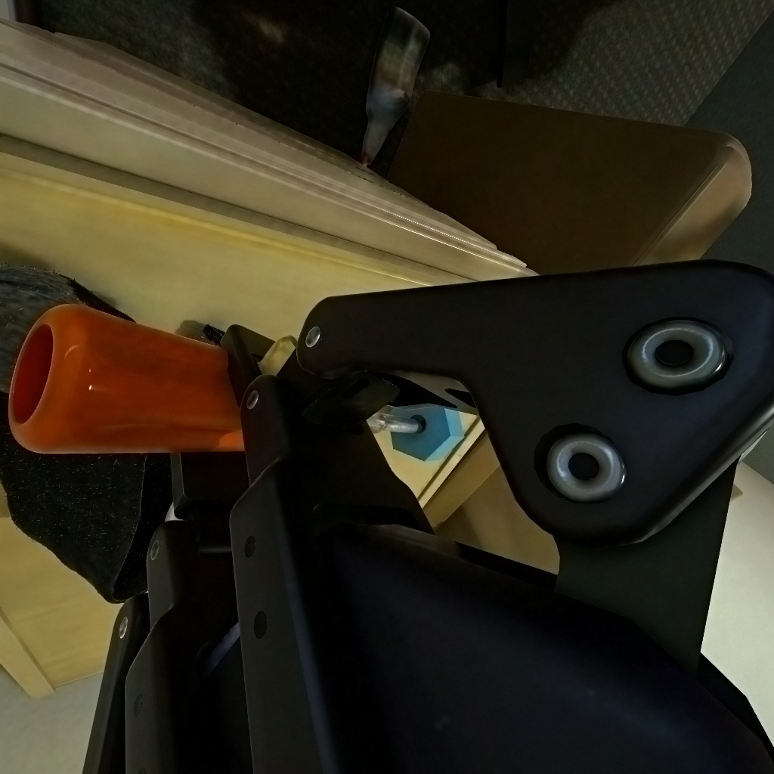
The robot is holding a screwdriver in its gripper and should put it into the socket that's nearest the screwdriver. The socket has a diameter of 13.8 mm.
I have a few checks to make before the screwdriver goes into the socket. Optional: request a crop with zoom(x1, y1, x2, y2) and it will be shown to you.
zoom(360, 380, 460, 480)
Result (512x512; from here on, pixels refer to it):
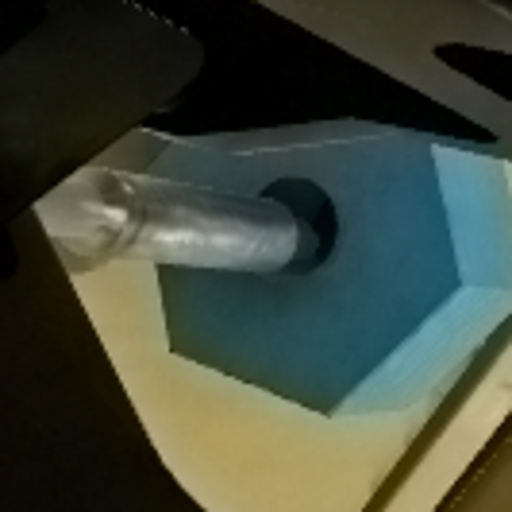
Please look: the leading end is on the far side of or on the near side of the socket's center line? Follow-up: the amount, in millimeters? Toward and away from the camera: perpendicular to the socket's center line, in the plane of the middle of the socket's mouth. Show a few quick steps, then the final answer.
Leading end at (312, 242), socket at (291, 226)
Gap along the axis ≈ 1.4 mm
Pushed straight in, it lands at (317, 242)
Its miss has a component of 27.0 px to the near side
Scale that way ≈ 6.6 px/mm
Offset = 27.0 / 6.6 = 4.1 mm
Answer: near side, 4.1 mm
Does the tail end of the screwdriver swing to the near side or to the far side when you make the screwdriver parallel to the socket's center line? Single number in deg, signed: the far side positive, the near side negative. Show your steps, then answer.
If it were straight, the screwdriver would be seen about 24° from end-on
It's seen about 24° from end-on
Its tail end leans 24 - 24 = 0°
Answer: 0
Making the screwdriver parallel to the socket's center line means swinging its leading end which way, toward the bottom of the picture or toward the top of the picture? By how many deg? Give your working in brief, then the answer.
Leading end at (312, 242)
50 mm back along its center line: (134, 216)
If it were straight, that would be at (129, 219)
The difference has a component of 3.3 px toward the top of the picture
At about 9.08 px/mm, that's 3.3 / 9.08 = 0.4 mm
Its tail end leans asin(0.4 / 50) = 0° that way
Answer: 0°
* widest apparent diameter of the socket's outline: 100 px
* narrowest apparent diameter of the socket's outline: 90 px
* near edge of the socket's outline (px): (337, 232)
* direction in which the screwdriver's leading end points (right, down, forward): [0.49, 0.16, 0.86]
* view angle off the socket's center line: 25°
